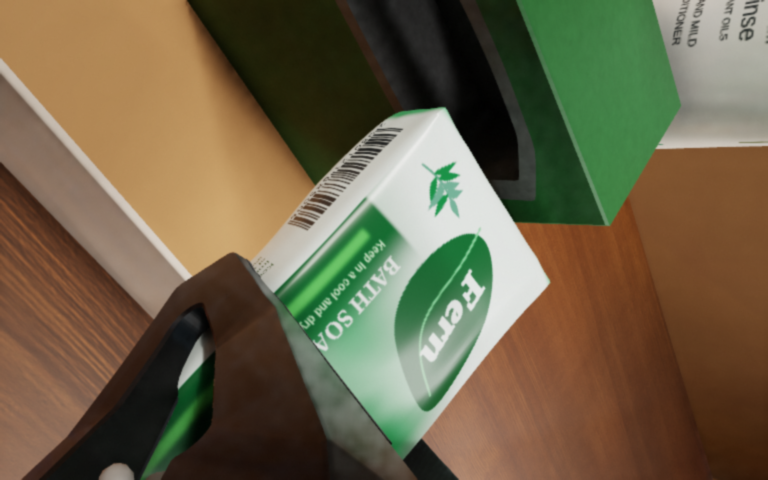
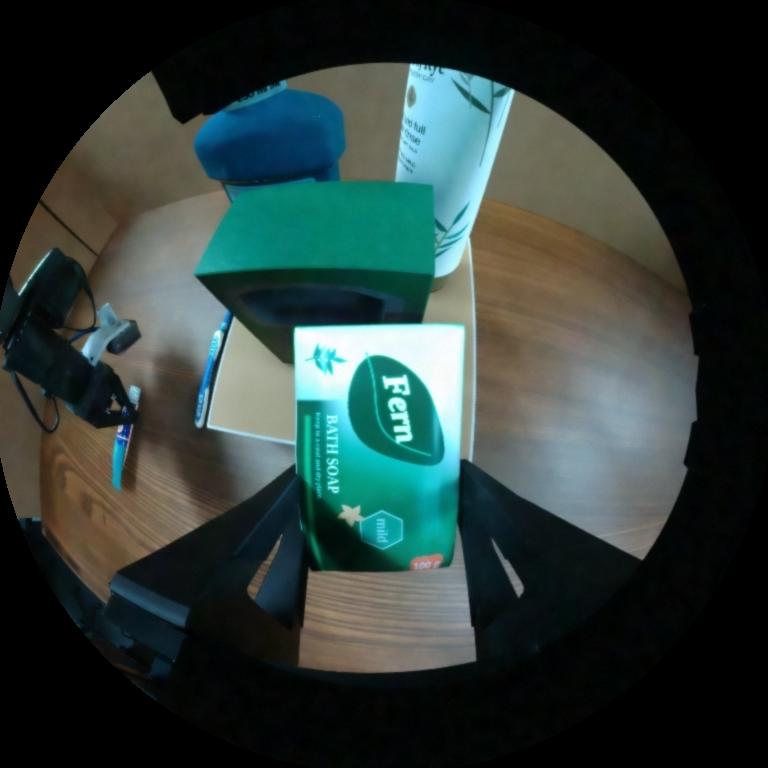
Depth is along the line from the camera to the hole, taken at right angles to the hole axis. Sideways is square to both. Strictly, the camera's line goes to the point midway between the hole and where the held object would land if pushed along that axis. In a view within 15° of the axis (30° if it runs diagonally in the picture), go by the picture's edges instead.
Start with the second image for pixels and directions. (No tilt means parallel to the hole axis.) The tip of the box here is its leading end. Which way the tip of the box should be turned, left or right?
It should be turned to the right.
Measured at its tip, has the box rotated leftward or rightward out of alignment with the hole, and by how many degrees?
Leftward, 8°
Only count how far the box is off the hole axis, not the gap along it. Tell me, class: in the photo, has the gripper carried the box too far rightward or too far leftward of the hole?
It has carried it too far rightward.
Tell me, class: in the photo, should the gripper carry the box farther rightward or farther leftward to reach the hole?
It should carry it farther leftward.
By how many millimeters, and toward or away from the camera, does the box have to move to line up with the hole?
8.0 mm away from the camera.
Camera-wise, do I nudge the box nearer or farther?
farther
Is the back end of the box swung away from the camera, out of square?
Yes
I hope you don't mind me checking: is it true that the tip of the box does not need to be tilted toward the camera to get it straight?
Yes
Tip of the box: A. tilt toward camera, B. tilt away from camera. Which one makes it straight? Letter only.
B
